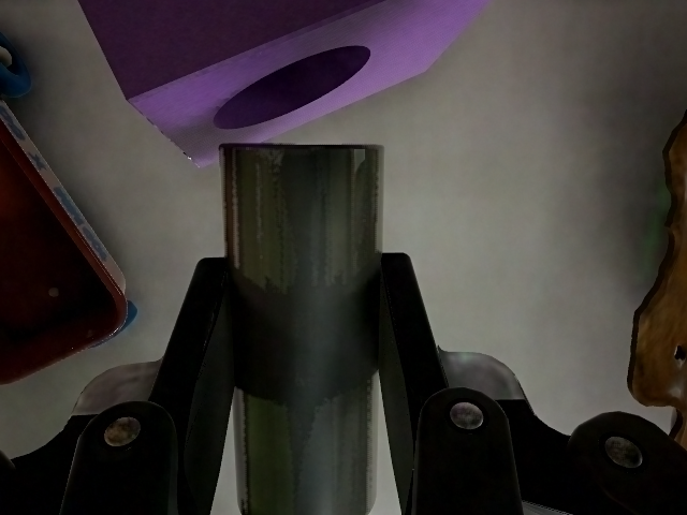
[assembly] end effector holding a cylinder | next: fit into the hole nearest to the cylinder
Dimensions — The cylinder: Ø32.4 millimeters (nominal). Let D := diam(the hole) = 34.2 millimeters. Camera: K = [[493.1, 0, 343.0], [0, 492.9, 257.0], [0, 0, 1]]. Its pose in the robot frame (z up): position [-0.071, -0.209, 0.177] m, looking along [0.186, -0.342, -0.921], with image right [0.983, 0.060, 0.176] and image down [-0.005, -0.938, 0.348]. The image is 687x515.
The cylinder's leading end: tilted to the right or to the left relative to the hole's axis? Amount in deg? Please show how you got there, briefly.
Leading end at [302, 143]
50 mm back along its center line: [306, 375]
If it were straight, that would be at [404, 367]
The difference has a component of 96.0 px to the left
At about 4.65 px/mm, that's 96.0 / 4.65 = 20.6 mm
Its tail end leans asin(20.6 / 50) = 24° that way, so its leading end points to the right
=> 24 deg right
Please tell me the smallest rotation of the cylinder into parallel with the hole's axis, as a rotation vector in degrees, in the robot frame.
[-11, 2, 23]
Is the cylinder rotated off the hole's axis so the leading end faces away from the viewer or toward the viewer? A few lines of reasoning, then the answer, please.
If it were straight, the cylinder would be seen about 82° from end-on
It's seen about 90° from end-on
Its tail end leans 90 - 82 = 8° away from the viewer, so its leading end points toward the viewer
=> toward
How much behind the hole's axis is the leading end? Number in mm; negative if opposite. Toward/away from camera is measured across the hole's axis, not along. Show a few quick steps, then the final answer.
Leading end at [302, 143], hole at [292, 91]
Gap along the axis ≈ 10.6 mm
Pushed straight in, it lands at [280, 93]
Its miss has a component of 3.4 px toward the viewer
Scale that way ≈ 1.28 px/mm
Offset = 3.4 / 1.28 = 2.7 mm
=> -2.7
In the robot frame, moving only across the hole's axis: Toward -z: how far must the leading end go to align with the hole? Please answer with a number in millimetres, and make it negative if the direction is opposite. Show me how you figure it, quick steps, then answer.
Move to the right ≈ 2.5 mm, along [0.89, 0.45, 0.05]
Move away from the viewer ≈ 2.7 mm, along [0.17, -0.25, -0.95]
z: 2.5 × 0.05 + 2.7 × -0.95 = -2.4 mm
=> 2.4
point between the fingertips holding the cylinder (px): [304, 285]
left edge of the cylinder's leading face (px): [219, 143]
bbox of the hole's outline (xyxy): [213, 45, 370, 129]
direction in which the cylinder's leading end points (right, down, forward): [0.00, -0.97, -0.23]
